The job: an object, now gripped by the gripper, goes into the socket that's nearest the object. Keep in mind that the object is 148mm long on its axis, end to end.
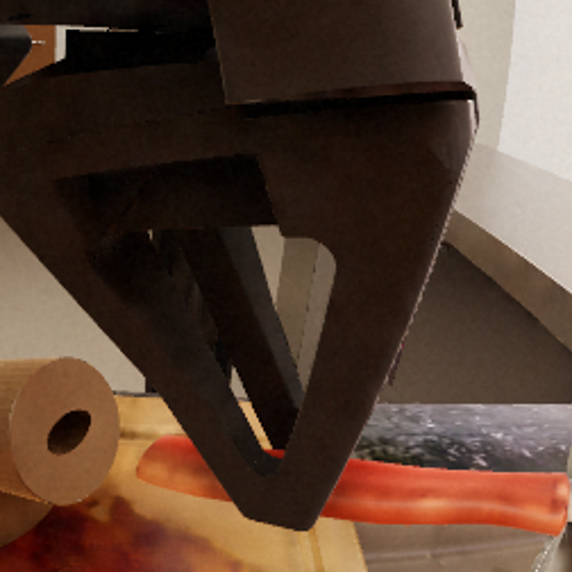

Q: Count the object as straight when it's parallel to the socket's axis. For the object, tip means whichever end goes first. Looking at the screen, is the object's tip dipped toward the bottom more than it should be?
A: No
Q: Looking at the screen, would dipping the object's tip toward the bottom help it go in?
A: Yes
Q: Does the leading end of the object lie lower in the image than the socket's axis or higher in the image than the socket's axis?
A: lower
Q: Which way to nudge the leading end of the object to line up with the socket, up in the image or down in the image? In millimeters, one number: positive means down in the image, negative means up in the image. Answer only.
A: -4
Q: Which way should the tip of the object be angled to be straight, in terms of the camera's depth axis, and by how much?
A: Away from the camera, 2°
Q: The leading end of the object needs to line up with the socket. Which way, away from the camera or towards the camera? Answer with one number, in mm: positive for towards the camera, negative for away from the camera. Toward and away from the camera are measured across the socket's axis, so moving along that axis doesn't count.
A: +3
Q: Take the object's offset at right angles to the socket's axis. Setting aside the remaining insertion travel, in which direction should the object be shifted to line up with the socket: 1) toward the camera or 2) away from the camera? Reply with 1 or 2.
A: 1
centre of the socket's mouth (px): (70, 431)
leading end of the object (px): (150, 457)
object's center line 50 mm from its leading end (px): (357, 489)
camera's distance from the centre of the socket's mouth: 14.8 cm
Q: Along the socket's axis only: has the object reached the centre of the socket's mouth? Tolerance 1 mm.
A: no
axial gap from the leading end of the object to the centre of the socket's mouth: 26 mm
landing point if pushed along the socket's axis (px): (75, 449)
